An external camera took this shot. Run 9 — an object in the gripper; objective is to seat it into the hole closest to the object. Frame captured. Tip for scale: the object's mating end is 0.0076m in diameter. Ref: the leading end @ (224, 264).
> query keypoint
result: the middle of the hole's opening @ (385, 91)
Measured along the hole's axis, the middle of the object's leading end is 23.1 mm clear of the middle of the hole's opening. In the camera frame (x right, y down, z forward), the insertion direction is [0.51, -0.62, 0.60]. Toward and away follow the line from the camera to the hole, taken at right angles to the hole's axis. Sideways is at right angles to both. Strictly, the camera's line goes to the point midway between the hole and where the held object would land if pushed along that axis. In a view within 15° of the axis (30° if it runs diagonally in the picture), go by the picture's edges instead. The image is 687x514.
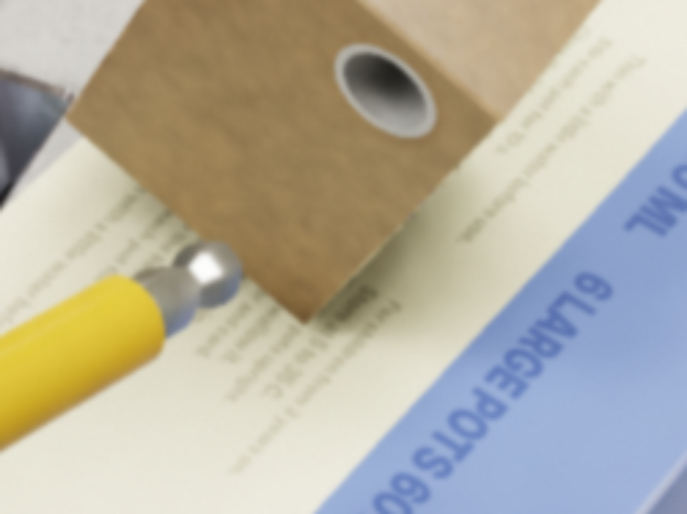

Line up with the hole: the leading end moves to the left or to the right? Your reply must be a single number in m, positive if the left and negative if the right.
-0.0007

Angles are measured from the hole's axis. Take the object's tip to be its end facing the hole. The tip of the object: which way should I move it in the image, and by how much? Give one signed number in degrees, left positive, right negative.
14°

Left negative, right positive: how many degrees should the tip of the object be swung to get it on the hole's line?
-14°

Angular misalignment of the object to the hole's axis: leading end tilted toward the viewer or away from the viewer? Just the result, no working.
Away

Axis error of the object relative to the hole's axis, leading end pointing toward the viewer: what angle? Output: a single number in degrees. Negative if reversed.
-15

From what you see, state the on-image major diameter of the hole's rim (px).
99

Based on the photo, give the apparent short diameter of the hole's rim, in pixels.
56

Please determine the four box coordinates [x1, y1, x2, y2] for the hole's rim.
[343, 52, 426, 129]

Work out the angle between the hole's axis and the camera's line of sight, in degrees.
56

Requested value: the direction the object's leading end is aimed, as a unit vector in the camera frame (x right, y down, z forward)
[0.56, -0.31, 0.77]

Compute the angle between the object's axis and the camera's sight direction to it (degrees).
47

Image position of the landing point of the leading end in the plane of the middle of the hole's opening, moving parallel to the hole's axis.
(377, 87)

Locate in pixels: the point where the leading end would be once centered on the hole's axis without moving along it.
(232, 268)
